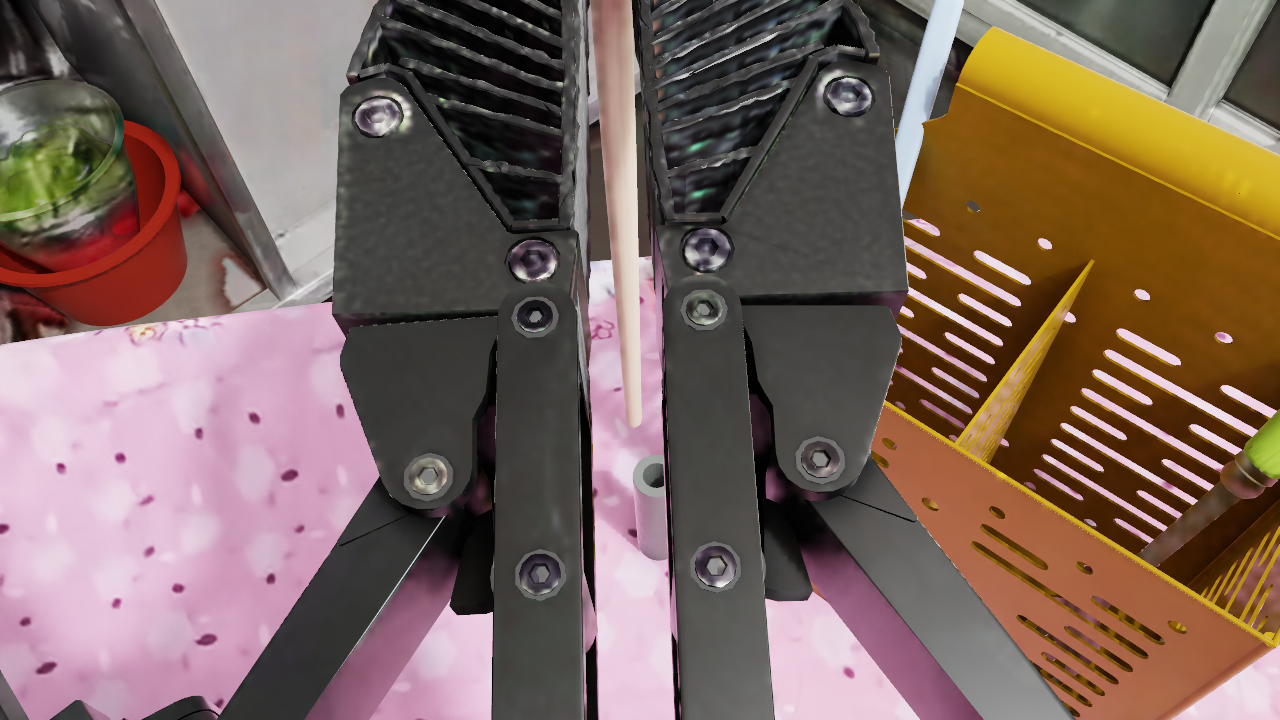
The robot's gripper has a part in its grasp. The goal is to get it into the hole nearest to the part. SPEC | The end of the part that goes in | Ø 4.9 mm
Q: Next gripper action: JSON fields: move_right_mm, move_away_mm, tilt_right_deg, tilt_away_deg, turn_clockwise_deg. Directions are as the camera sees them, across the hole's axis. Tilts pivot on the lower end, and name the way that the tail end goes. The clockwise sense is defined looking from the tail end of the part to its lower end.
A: {"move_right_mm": 5.9, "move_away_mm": -2.0, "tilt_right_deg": -1, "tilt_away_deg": 6, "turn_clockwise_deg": 0}

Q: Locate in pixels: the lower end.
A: (633, 421)

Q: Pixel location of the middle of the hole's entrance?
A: (656, 475)

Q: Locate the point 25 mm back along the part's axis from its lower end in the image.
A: (631, 384)

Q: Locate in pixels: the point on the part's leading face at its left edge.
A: (626, 422)

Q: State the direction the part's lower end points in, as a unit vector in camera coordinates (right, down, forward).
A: [0.02, 0.45, 0.89]

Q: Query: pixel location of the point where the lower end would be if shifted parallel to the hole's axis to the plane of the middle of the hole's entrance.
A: (637, 470)

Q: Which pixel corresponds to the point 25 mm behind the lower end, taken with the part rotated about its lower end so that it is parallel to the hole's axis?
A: (630, 376)
